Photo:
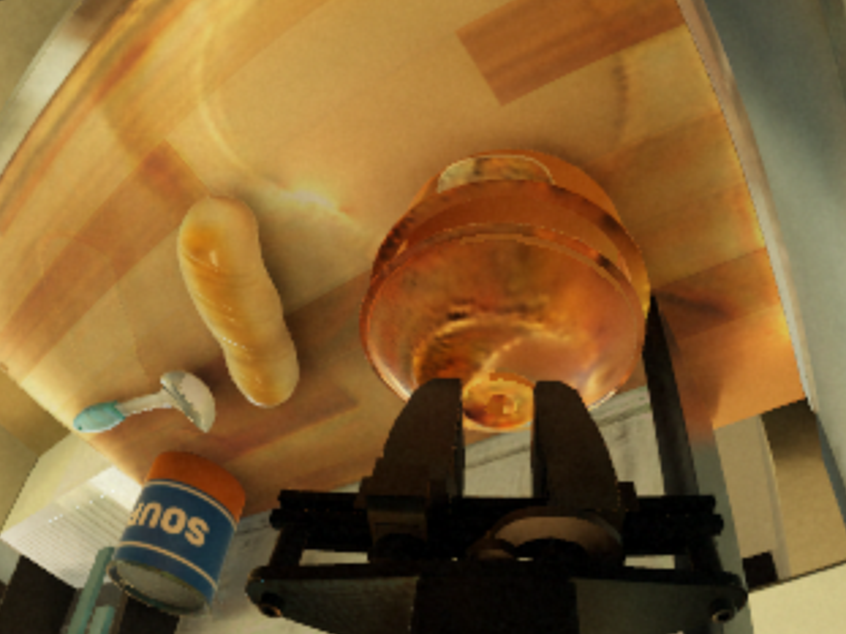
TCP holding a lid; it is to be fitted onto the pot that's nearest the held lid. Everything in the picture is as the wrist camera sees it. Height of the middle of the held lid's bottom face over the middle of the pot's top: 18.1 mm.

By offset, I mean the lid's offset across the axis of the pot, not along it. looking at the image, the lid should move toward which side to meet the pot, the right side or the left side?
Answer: the right side

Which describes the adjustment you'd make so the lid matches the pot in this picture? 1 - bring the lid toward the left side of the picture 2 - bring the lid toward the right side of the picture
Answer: 2

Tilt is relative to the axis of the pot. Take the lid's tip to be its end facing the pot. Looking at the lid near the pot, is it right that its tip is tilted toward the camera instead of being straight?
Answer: Yes

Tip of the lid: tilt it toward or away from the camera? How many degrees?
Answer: Away, 4°

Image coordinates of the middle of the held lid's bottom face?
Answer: (501, 342)

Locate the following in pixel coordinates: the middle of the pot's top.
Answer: (508, 307)

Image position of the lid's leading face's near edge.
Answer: (509, 221)

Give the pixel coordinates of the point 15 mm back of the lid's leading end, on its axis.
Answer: (500, 381)

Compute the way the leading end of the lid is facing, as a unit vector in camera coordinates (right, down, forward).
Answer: [0.01, -0.75, 0.66]

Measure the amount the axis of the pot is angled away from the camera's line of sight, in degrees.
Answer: 38°

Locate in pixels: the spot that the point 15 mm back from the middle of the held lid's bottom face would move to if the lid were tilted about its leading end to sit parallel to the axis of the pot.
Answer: (499, 378)

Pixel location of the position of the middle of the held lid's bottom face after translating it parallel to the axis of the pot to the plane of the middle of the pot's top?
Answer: (504, 305)

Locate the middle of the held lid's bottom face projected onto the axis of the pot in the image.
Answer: (506, 344)
